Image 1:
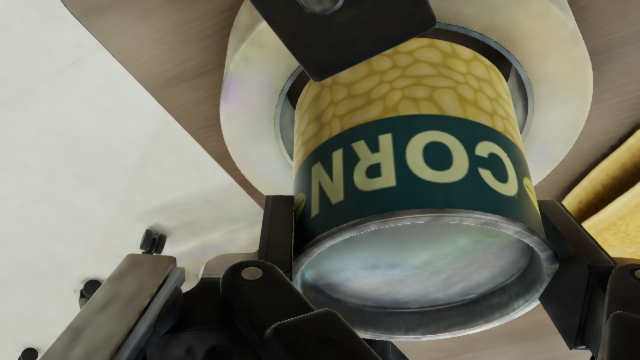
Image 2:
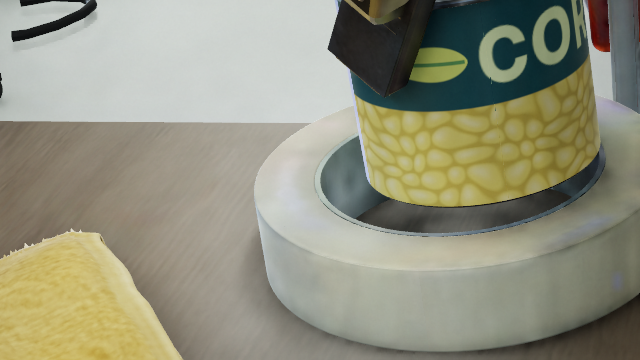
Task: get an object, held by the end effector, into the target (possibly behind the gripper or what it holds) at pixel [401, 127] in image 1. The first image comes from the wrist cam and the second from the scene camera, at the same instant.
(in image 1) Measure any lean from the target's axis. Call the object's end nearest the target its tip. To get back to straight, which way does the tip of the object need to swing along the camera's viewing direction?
Away from the camera
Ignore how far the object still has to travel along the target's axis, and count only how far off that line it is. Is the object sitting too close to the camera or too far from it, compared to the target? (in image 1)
Too close
